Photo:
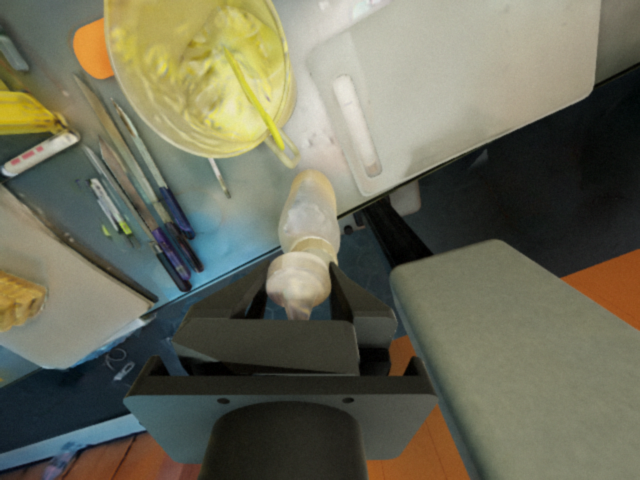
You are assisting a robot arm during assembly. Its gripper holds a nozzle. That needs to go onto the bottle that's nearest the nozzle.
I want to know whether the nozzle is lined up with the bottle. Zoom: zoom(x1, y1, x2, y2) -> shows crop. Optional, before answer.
zoom(240, 190, 380, 330)
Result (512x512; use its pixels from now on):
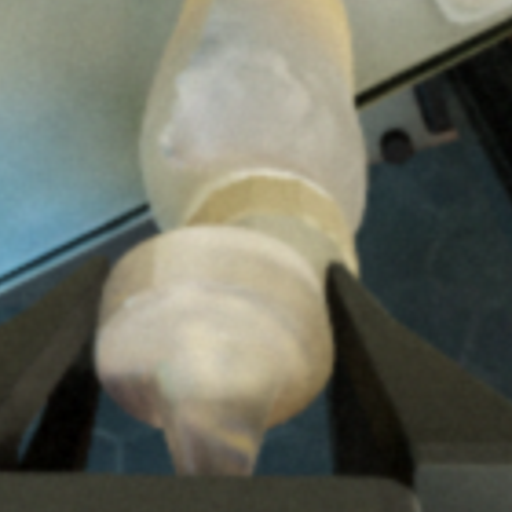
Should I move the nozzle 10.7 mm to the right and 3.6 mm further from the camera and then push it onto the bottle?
No. Tilt the nozzle's rear end 10 degrees nearer to the camera, pivoting on its leading end. Then make that move, and guide it straight on.
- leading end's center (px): [214, 302]
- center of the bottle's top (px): [267, 287]
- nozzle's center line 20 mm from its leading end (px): [208, 382]
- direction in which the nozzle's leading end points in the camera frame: [-0.01, -0.61, 0.79]
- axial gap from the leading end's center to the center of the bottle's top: 10.9 mm
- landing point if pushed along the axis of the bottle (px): [217, 271]
